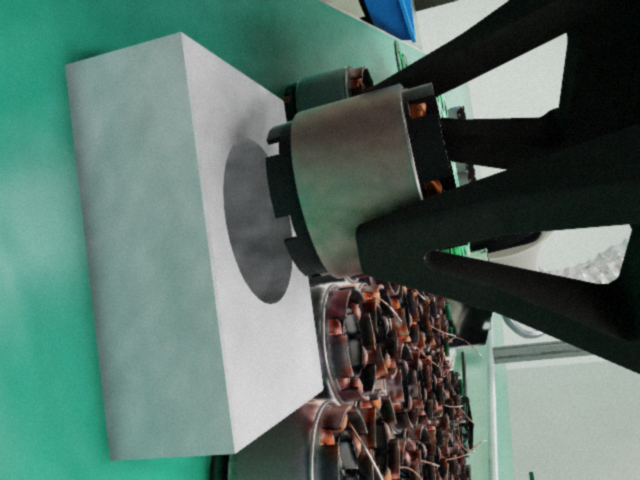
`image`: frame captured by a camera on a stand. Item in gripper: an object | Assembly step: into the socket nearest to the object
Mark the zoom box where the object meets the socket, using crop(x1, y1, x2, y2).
crop(130, 0, 510, 380)
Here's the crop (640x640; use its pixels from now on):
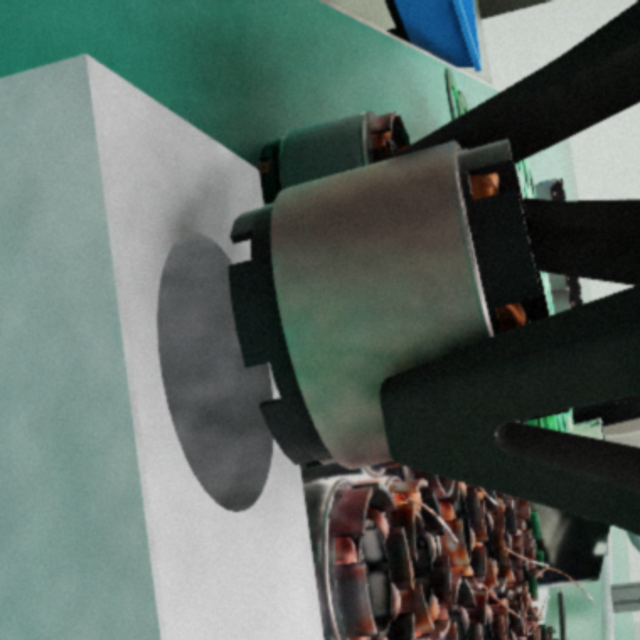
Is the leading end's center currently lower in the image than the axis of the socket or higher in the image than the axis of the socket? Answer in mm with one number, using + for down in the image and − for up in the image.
-3.4
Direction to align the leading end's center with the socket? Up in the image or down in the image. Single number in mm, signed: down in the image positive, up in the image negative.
3.4
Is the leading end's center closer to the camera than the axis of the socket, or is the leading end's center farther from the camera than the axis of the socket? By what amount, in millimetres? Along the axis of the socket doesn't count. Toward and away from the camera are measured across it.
5.2 mm closer
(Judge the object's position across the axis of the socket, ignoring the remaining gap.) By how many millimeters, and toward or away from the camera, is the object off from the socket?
5.2 mm toward the camera.
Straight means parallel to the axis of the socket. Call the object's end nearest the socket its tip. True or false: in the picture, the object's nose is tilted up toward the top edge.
False
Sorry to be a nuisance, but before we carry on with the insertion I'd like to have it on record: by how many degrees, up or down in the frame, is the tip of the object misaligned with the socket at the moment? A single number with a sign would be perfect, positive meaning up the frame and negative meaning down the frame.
-3°
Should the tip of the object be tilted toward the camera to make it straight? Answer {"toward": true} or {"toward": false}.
{"toward": false}
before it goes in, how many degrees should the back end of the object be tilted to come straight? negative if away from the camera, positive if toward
+3°
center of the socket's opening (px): (222, 372)
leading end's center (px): (278, 340)
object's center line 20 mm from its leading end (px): (401, 310)
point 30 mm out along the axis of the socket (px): (397, 341)
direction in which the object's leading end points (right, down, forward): [-0.95, 0.21, 0.24]
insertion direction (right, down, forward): [-0.94, 0.15, 0.29]
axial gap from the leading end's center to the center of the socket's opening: 12.4 mm
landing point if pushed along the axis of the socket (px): (206, 353)
